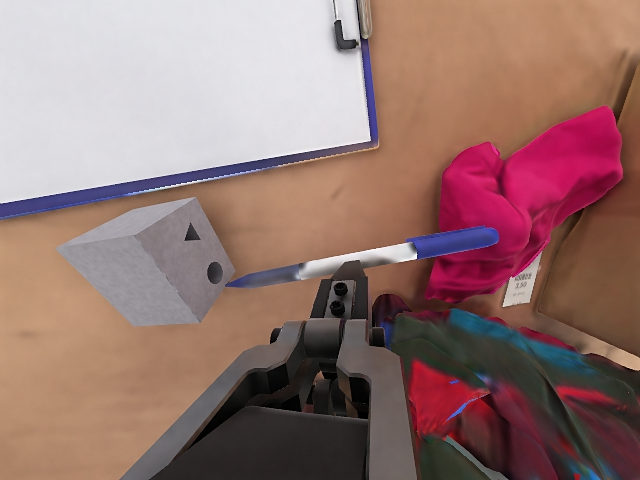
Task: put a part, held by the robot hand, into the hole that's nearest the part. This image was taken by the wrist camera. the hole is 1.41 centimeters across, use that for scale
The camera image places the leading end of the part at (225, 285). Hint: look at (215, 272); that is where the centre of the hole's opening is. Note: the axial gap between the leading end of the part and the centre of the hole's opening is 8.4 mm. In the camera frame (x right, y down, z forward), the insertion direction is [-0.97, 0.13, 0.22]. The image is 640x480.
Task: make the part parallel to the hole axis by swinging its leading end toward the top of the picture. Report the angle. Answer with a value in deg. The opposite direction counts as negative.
+5
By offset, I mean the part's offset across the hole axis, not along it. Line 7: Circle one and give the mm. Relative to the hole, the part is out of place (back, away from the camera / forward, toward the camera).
Forward, toward the camera, 1.9 mm
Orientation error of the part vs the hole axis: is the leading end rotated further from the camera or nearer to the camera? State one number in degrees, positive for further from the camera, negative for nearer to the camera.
-7
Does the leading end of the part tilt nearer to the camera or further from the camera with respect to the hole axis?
Nearer
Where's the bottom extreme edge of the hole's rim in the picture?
(215, 284)
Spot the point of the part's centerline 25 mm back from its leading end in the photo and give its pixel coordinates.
(264, 278)
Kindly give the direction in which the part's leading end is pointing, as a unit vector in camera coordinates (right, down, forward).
[-0.98, 0.19, 0.08]
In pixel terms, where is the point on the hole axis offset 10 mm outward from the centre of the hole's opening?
(229, 271)
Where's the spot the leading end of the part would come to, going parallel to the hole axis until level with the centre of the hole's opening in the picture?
(213, 286)
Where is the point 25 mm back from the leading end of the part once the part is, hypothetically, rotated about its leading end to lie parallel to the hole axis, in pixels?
(262, 282)
